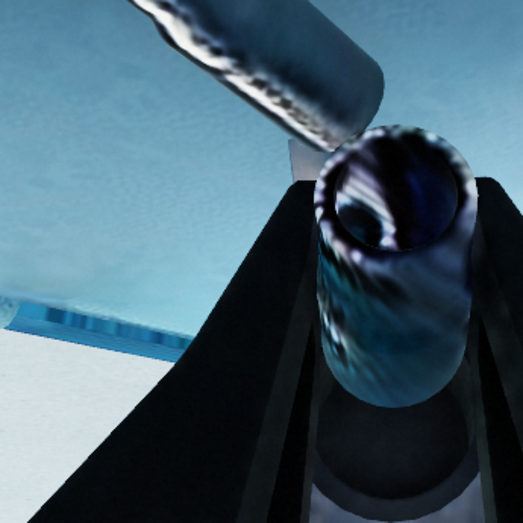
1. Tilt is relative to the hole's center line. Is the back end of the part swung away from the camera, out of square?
Yes
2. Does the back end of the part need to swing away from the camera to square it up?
No
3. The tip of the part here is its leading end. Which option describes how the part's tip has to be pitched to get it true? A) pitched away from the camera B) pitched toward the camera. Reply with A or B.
A
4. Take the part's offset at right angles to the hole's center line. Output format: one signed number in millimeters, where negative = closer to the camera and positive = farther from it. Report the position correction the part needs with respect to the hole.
-2
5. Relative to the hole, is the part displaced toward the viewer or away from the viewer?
Away from the viewer
